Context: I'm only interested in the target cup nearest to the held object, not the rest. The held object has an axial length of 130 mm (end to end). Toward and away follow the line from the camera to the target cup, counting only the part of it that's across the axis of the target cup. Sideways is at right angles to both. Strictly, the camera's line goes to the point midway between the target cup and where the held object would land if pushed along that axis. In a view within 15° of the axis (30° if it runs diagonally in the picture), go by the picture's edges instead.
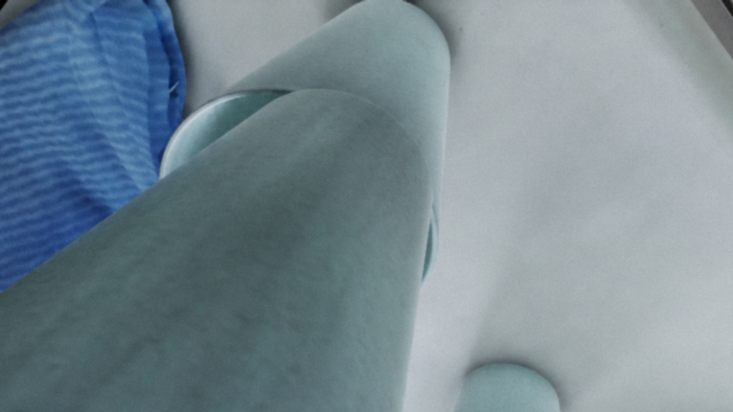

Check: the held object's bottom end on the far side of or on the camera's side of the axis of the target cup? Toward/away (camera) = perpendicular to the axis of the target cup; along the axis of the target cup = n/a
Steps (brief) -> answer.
Leading end at (336, 178), target cup at (293, 223)
Gap along the axis ≈ 4.6 mm
Pushed straight in, it lands at (340, 170)
Its miss has a component of 69.2 px towards the camera
Scale that way ≈ 2.68 px/mm
Offset = 69.2 / 2.68 = 25.8 mm
Answer: Camera's side
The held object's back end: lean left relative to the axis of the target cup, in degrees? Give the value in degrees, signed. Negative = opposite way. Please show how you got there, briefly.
Leading end at (336, 178)
50 mm back along its center line: (266, 292)
If it were straight, that would be at (273, 293)
The difference has a component of 6.8 px left
At about 4.46 px/mm, that's 6.8 / 4.46 = 1.5 mm
Its back end leans asin(1.5 / 50) = 2° that way, so its leading end points right
Answer: +2
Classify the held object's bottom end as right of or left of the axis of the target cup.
Right
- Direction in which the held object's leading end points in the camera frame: [0.28, -0.54, 0.79]
